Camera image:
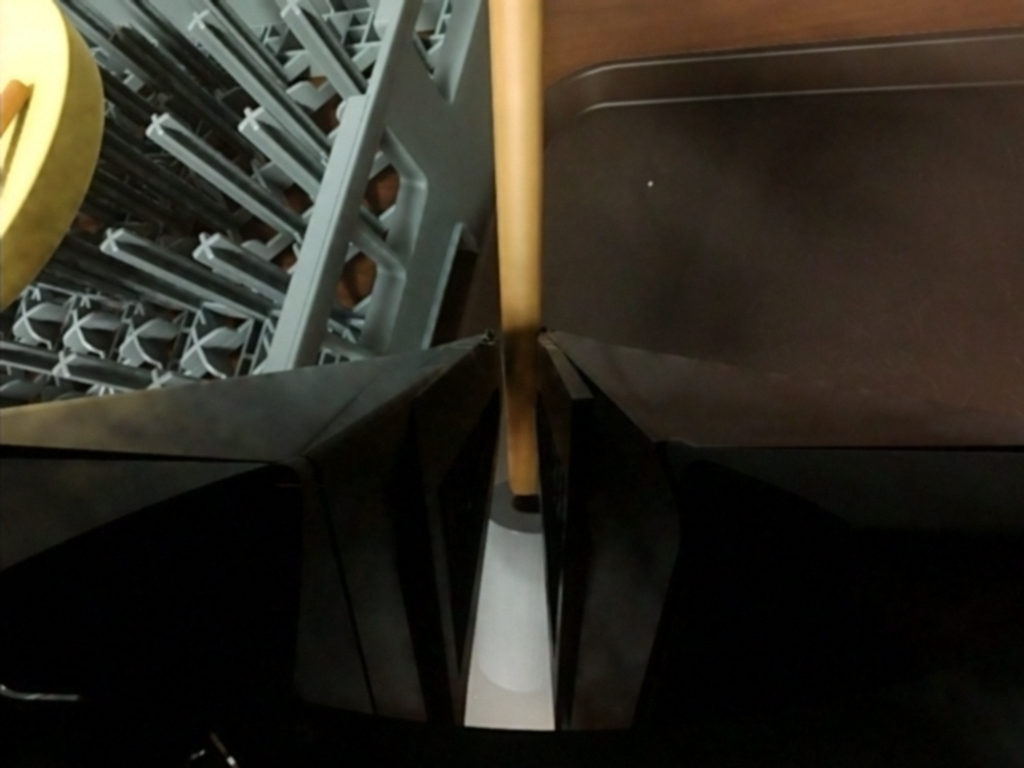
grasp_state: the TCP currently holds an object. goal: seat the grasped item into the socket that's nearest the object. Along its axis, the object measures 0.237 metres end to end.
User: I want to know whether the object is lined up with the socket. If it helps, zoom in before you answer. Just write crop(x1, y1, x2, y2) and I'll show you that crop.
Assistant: crop(400, 380, 620, 600)
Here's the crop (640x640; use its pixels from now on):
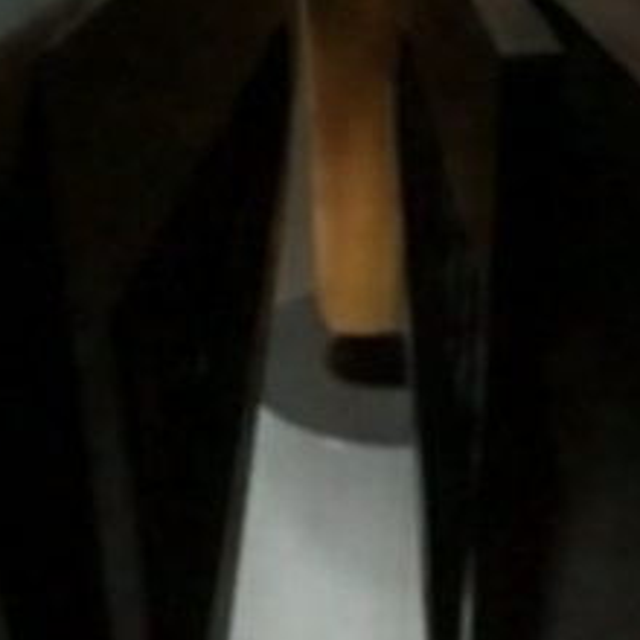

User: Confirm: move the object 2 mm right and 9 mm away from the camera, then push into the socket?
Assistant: No. Tilt the object's tail end 2.9° right and 14.8° away from the camera, pivoting on its leading end. Then make that move, and guide it straight in.
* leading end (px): (361,310)
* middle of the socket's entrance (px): (379,358)
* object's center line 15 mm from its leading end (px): (359,171)
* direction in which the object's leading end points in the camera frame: [0.02, 0.85, 0.53]
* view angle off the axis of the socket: 58.1°
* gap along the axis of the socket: 10 mm
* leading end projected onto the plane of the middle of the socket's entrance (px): (355,413)
